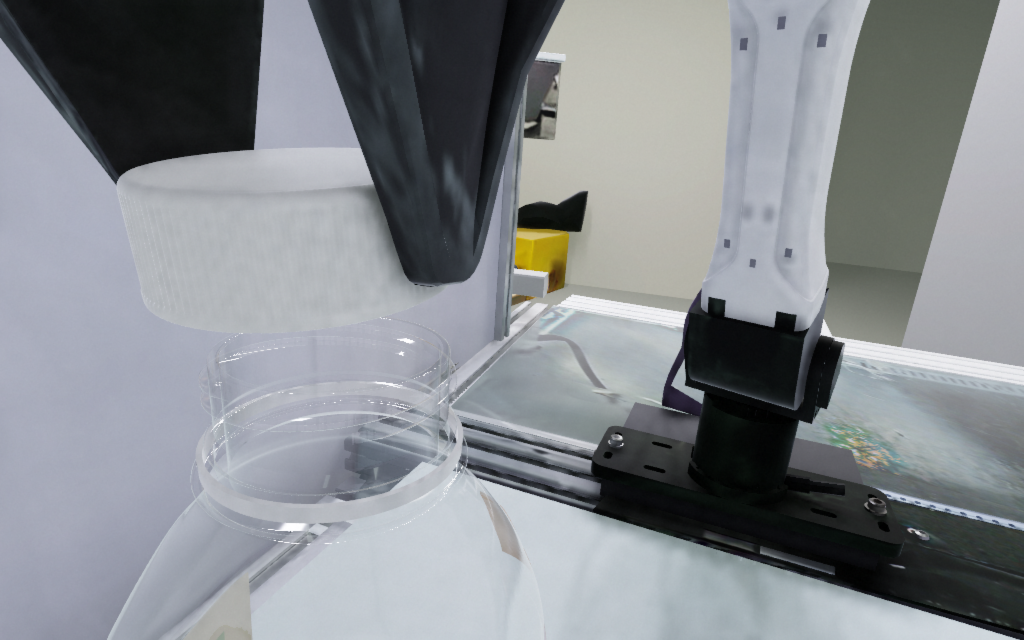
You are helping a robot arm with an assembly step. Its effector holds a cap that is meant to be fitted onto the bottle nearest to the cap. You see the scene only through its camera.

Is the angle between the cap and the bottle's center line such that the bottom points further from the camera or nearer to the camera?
further
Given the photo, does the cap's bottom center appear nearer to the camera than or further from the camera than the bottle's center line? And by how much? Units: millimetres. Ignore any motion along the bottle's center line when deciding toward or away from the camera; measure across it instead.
nearer, 3.5 mm
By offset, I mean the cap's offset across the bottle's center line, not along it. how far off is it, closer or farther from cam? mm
closer, 3.5 mm
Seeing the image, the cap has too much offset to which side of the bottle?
The left
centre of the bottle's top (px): (335, 346)
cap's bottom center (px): (312, 273)
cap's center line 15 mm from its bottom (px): (298, 170)
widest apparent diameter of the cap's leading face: 315 px
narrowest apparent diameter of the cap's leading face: 93 px
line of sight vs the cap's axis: 72°
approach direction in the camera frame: [-0.07, 0.95, 0.29]
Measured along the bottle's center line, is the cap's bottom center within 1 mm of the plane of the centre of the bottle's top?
no
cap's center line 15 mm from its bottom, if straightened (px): (308, 169)
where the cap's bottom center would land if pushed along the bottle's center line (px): (315, 355)
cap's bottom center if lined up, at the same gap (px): (333, 268)
